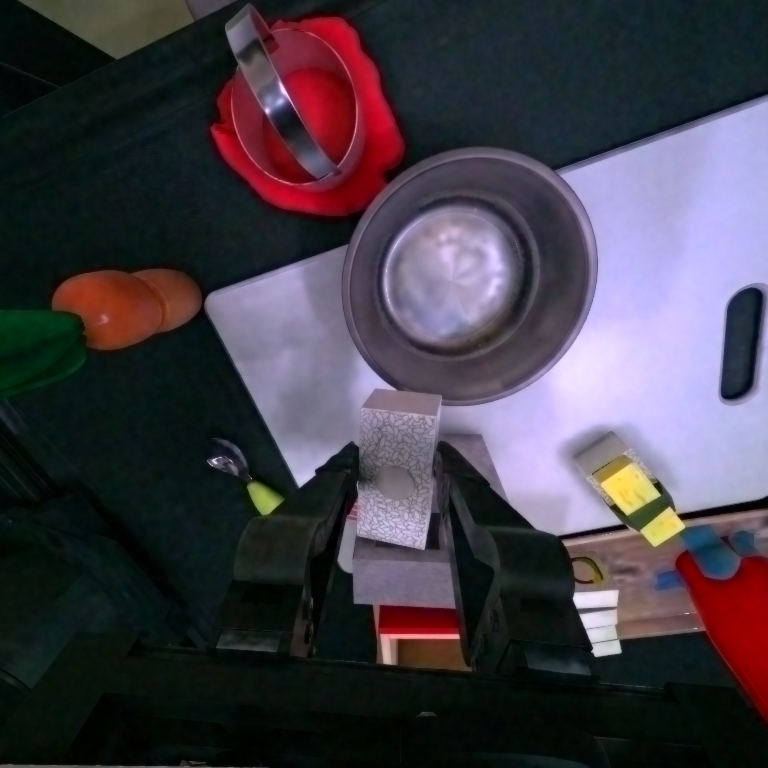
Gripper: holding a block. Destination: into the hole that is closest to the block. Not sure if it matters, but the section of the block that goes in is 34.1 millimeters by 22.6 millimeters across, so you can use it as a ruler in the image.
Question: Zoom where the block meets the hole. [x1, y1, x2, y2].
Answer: [250, 350, 480, 580]
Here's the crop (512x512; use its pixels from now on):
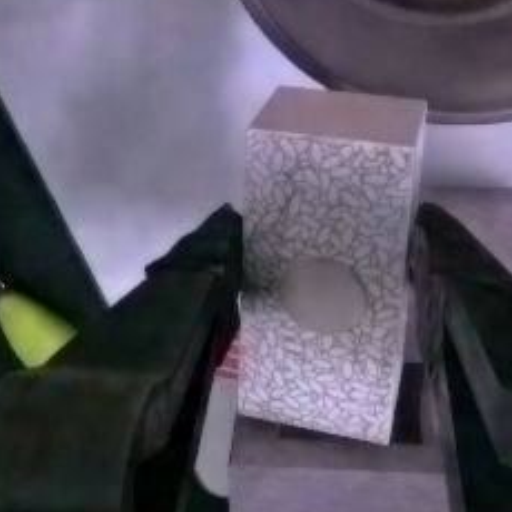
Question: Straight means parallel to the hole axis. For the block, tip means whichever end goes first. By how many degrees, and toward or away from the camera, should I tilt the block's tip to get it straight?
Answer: 3 degrees, away from the camera.
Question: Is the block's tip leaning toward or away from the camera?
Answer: It's leaning toward the camera.
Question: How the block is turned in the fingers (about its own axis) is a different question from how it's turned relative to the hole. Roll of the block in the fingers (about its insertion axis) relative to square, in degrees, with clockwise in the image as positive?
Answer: 11°
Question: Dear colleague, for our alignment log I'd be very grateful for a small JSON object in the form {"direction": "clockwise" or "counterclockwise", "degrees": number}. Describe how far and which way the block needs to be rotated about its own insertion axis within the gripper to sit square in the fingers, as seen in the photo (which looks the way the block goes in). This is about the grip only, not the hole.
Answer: {"direction": "counterclockwise", "degrees": 11}
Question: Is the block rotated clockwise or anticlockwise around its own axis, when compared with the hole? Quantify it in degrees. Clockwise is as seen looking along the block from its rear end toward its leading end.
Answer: 12 degrees clockwise
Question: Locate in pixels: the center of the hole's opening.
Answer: (354, 398)
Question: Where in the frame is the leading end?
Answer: (321, 392)
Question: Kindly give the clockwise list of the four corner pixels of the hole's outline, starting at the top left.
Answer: (281, 357), (424, 363), (436, 445), (274, 438)
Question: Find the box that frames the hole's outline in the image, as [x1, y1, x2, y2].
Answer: [274, 357, 436, 445]
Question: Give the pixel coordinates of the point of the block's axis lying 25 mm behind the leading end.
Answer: (324, 302)
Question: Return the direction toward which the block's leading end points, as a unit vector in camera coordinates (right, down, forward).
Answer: [-0.02, 0.93, 0.37]
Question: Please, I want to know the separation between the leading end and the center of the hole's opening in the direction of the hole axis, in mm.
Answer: 1.3
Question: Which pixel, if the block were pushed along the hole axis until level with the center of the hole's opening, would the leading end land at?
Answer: (321, 396)
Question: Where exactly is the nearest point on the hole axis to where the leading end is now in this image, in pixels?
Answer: (354, 394)
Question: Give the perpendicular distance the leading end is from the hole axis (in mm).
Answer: 7.5
